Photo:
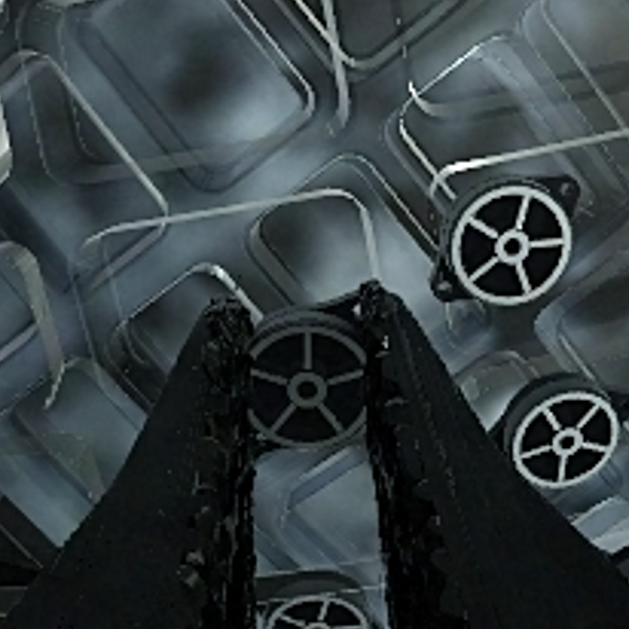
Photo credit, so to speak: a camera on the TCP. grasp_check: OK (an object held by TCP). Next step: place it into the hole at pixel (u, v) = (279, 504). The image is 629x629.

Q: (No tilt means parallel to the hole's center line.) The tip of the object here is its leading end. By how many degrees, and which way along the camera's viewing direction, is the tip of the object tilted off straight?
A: 4° away from the camera
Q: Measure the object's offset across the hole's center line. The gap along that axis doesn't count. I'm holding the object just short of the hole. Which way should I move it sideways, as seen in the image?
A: Left.
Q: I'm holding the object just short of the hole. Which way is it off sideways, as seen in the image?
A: Right.
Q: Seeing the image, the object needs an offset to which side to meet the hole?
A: The left
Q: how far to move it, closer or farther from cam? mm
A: farther, 25.2 mm
